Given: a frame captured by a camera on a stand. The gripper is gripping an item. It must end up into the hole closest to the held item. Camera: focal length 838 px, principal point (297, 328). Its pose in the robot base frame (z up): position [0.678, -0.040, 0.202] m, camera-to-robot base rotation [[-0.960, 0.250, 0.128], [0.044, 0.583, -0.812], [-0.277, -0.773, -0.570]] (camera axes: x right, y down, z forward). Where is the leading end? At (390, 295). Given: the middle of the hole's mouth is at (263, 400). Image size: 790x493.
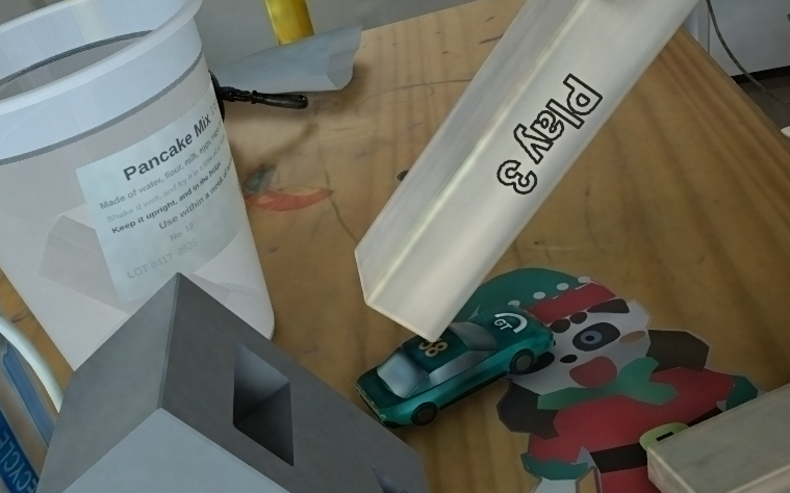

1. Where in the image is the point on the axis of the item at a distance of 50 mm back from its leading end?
(568, 52)

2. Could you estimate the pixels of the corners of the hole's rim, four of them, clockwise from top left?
(235, 339), (289, 379), (294, 468), (232, 426)

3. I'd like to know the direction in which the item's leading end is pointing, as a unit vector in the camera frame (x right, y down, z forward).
[-0.53, 0.77, 0.36]

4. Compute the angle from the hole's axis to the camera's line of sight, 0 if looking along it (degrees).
62°

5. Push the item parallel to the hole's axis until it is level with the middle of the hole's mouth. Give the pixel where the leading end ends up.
(263, 400)

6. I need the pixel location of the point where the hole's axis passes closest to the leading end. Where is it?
(391, 296)

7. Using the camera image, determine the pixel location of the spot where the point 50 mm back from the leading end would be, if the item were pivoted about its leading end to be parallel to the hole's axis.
(625, 102)

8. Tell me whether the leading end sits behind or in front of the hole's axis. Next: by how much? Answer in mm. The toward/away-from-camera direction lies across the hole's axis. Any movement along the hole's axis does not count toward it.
Behind, 0.1 mm

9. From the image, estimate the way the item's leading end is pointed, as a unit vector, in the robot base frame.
[0.75, 0.13, -0.65]

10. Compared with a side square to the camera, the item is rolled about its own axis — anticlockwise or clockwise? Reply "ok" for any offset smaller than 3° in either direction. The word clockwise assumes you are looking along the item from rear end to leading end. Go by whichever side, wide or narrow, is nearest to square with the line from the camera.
Anticlockwise

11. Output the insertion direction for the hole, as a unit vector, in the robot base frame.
[0.87, 0.00, -0.49]

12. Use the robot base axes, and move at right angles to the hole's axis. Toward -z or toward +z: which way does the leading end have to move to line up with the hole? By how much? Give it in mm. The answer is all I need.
-z, 0.1 mm

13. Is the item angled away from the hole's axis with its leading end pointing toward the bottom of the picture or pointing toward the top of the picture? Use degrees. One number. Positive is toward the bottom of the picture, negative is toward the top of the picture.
14

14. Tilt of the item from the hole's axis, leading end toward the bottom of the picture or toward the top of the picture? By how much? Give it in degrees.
Down, 14°

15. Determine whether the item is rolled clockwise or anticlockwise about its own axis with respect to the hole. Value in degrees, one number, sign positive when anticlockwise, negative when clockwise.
-7
